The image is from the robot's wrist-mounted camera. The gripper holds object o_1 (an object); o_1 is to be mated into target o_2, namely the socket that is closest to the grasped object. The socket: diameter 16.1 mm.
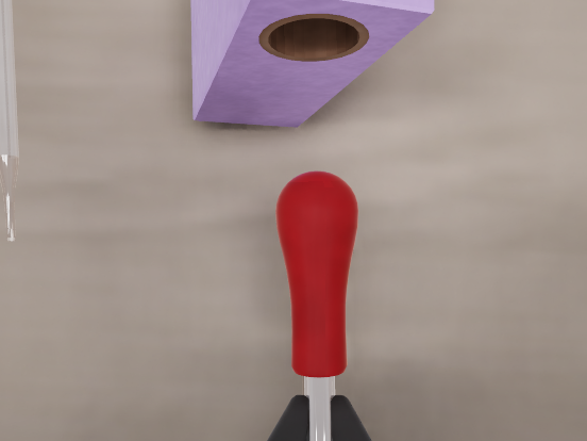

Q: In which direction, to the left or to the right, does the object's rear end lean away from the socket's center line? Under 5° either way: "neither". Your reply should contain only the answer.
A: neither
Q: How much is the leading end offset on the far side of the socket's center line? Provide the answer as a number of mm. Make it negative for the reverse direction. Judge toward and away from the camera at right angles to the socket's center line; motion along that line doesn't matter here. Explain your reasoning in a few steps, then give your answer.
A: Leading end at x=316, y=170, socket at x=313, y=39
Gap along the axis ≈ 22.3 mm
Pushed straight in, it lands at x=313, y=50
Its miss has a component of 10.8 px further from the camera
Scale that way ≈ 2.32 px/mm
Offset = 10.8 / 2.32 = 4.7 mm
Answer: +4.7
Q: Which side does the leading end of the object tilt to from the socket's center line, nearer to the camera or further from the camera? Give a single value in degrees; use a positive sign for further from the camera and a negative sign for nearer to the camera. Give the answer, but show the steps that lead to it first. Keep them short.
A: If it were straight, the object would be seen about 79° from end-on
It's seen about 86° from end-on
Its rear end leans 86 - 79 = 7° further from the camera, so its leading end points nearer to the camera
Answer: -7
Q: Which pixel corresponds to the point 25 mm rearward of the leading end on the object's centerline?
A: x=318, y=304
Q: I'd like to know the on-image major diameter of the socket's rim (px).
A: 92 px
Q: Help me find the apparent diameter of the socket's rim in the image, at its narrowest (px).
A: 40 px
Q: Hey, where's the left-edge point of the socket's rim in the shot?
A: x=268, y=41
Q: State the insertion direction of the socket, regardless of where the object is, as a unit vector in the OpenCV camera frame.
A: [-0.02, -1.00, 0.02]
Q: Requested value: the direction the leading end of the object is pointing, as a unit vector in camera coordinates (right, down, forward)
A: [-0.02, -1.00, -0.10]
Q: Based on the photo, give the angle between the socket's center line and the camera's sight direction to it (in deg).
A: 67°
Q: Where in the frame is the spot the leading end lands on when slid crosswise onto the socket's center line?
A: x=316, y=165
